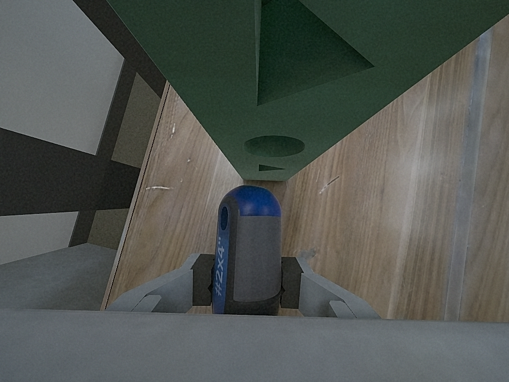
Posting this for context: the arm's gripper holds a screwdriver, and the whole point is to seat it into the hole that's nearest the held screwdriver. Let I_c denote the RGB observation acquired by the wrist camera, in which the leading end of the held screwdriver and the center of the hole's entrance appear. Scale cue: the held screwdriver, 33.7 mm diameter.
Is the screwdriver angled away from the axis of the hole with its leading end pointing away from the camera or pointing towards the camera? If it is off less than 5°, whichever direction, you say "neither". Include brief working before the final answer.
If it were straight, the screwdriver would be seen about 85° from end-on
It's seen about 78° from end-on
Its back end leans 85 - 78 = 7° towards the camera, so its leading end points away from the camera
=> Away
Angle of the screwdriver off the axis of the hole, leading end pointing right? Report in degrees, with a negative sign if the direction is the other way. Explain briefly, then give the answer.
Leading end at [251, 186]
50 mm back along its center line: [247, 284]
If it were straight, that would be at [247, 279]
The difference has a component of 0.9 px right
At about 1.92 px/mm, that's 0.9 / 1.92 = 0.5 mm
Its back end leans asin(0.5 / 50) = 1° that way, so its leading end points left
=> -1
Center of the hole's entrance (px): [273, 148]
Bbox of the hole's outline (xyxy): [242, 135, 304, 157]
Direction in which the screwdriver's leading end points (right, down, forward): [0.04, -0.98, 0.18]
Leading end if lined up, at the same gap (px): [271, 187]
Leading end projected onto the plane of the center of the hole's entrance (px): [253, 147]
